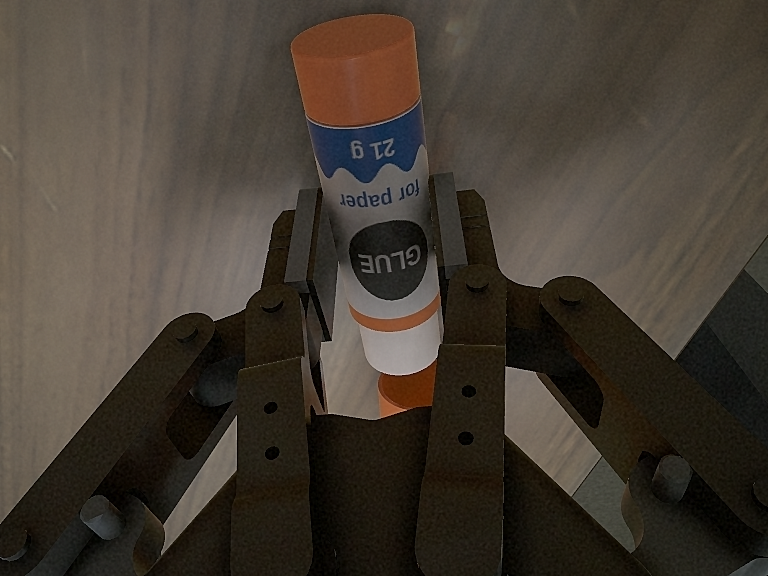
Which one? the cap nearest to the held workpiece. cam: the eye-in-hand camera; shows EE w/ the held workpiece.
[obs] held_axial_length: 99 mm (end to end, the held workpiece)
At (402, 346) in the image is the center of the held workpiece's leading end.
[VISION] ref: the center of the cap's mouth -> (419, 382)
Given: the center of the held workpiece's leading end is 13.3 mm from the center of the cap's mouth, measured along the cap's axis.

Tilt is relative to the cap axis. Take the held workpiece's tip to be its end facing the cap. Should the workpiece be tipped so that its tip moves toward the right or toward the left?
Its tip should move toward the left.
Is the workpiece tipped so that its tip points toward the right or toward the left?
Its tip points toward the right.
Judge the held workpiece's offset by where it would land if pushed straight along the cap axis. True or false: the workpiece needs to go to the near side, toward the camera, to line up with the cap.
True
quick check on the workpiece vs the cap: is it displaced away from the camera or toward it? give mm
away from the camera, 1.8 mm
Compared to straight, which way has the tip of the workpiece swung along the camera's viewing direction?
Away from the camera
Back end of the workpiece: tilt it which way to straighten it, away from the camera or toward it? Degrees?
Away from the camera, 9°
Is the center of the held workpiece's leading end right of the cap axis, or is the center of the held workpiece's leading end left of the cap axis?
Left
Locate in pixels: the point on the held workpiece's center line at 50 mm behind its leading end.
(381, 218)
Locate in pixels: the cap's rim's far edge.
(418, 358)
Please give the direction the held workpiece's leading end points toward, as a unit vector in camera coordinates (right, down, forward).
[0.13, 0.76, 0.63]
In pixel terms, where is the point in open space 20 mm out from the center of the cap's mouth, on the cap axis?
(418, 332)
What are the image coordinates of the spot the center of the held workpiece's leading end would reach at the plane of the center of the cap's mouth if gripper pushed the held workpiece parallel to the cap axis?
(403, 379)
